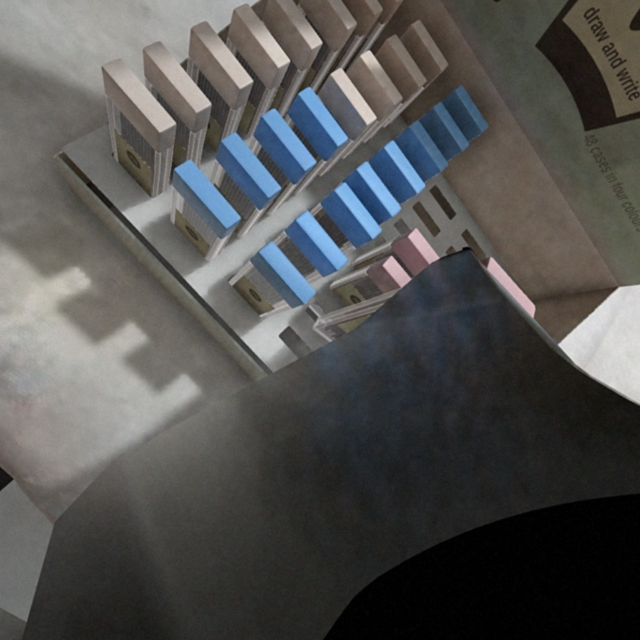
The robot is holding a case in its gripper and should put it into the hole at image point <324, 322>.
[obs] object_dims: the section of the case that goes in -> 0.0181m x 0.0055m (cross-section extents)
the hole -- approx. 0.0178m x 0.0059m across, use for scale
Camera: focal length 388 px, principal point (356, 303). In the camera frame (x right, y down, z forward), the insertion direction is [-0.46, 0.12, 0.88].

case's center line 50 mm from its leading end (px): (433, 311)
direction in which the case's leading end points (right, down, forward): [-0.59, 0.21, 0.78]
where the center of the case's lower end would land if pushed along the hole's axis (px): (326, 337)

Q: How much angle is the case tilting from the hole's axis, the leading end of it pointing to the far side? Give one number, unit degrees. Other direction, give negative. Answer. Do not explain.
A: -9

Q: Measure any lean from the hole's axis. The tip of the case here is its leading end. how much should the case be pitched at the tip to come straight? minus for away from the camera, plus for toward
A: -9°

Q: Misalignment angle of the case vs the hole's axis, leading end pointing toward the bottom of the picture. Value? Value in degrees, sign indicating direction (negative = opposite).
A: +4

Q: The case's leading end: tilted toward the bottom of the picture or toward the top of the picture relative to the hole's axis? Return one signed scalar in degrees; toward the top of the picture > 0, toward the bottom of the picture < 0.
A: -4

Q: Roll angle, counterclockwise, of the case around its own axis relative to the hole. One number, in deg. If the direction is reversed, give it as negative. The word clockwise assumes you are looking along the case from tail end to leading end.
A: +12

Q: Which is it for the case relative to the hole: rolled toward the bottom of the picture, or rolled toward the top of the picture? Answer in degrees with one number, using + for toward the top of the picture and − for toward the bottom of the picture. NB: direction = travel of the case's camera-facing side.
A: -12
